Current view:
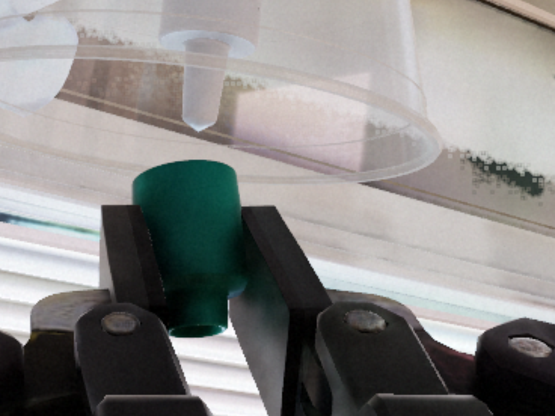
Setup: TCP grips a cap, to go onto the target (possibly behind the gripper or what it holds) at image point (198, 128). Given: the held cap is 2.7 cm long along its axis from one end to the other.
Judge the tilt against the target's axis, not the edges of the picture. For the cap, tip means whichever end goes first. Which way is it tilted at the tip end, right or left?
left
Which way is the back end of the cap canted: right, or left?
It's canted right.
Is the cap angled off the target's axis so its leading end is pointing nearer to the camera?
no
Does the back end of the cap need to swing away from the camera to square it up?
Yes
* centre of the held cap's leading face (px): (183, 177)
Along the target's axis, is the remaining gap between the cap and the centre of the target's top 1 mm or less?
no
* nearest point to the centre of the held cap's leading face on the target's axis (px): (192, 178)
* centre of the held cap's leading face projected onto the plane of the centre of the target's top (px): (188, 127)
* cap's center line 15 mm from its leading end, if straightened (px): (173, 262)
